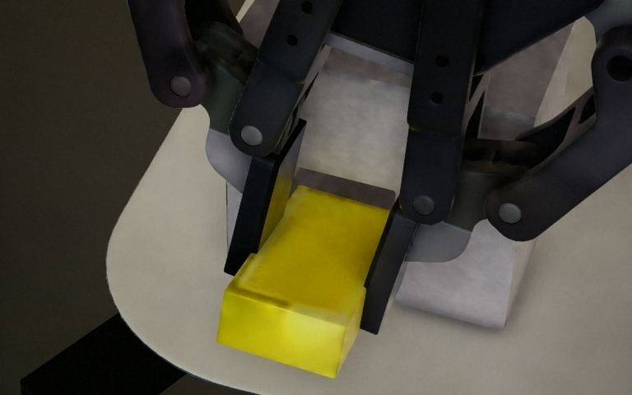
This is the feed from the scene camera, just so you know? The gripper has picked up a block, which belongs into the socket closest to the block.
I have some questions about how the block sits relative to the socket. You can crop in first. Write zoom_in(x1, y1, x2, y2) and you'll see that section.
zoom_in(130, 5, 520, 395)
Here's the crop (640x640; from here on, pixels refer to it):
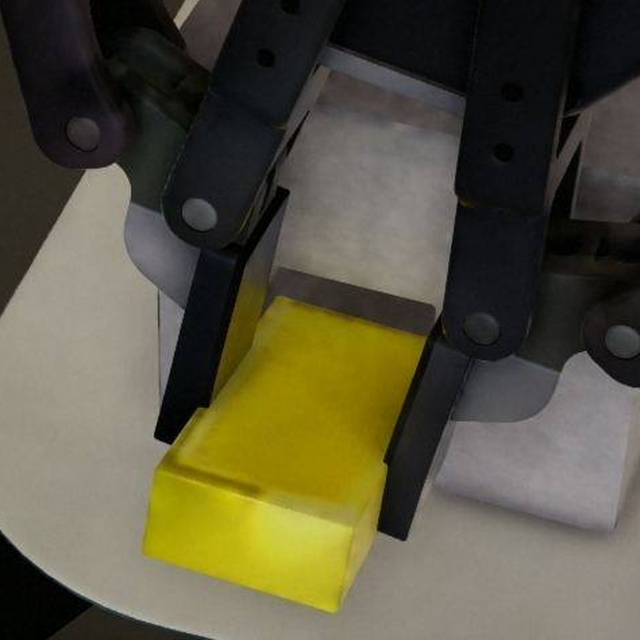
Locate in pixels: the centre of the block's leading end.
(356, 358)
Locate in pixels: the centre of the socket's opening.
(334, 324)
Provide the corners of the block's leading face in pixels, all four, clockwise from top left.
(277, 293), (453, 343), (436, 422), (262, 372)
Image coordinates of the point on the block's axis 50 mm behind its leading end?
(266, 507)
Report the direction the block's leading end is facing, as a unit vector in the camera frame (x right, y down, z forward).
[0.27, -0.41, 0.87]
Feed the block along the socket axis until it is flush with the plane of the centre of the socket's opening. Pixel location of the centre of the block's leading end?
(364, 343)
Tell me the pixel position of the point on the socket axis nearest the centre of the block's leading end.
(326, 339)
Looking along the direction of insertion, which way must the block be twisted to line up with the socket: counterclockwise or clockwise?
counterclockwise
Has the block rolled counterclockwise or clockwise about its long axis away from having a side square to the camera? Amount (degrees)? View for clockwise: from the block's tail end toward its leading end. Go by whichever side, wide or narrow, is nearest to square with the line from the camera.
counterclockwise, 17.5°
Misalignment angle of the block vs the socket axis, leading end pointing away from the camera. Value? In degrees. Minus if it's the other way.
15.1
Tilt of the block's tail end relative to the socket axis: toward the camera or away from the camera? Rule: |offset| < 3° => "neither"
toward
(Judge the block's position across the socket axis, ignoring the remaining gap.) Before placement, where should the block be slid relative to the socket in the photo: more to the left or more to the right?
It should be slid more to the left.
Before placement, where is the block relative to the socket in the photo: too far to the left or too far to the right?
It's too far to the right.
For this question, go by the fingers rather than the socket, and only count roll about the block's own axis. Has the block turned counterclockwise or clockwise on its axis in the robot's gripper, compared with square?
counterclockwise
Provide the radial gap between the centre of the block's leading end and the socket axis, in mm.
6 mm
